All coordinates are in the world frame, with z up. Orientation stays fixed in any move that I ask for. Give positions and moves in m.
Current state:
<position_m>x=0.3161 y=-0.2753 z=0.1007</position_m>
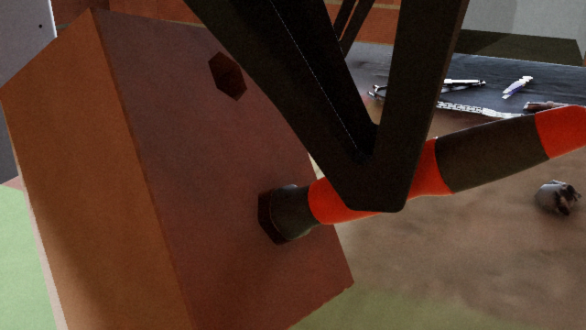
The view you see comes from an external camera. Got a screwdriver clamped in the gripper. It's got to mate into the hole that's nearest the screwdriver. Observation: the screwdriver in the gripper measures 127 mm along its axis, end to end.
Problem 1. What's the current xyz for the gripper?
x=0.3161 y=-0.2753 z=0.1007
